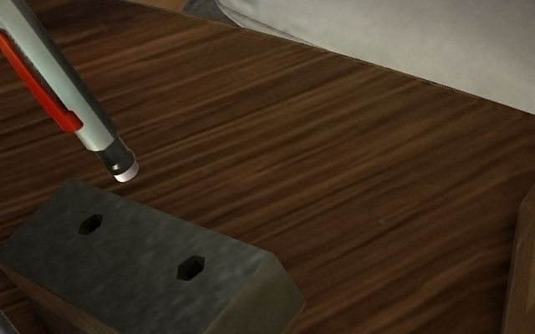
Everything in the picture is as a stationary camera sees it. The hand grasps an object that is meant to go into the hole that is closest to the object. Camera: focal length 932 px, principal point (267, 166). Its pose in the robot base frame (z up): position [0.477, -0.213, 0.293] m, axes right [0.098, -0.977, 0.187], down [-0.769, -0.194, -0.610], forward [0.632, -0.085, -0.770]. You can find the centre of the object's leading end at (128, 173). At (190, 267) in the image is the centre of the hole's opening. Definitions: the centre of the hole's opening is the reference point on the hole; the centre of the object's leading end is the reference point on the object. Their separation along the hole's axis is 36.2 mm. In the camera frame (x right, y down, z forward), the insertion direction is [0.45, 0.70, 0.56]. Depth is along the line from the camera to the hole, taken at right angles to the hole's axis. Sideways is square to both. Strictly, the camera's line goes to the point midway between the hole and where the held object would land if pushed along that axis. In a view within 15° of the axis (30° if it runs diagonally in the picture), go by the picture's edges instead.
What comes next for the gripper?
Move the object 2.2 mm to the left and 2.0 mm away from the viewer. Then guide it straight in.

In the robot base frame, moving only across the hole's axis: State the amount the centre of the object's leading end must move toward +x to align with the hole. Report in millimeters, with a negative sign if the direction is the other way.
0.2

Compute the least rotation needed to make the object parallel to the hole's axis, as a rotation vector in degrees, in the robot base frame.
[-1, 0, 0]

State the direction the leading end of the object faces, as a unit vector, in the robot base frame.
[-0.14, -0.61, -0.78]
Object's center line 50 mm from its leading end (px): (10, 14)
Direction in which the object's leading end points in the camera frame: [0.44, 0.70, 0.56]
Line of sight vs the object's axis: 60.3°
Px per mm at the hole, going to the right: 3.7
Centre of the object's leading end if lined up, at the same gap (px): (119, 176)
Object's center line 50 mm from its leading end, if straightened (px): (8, 15)
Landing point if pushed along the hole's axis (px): (199, 266)
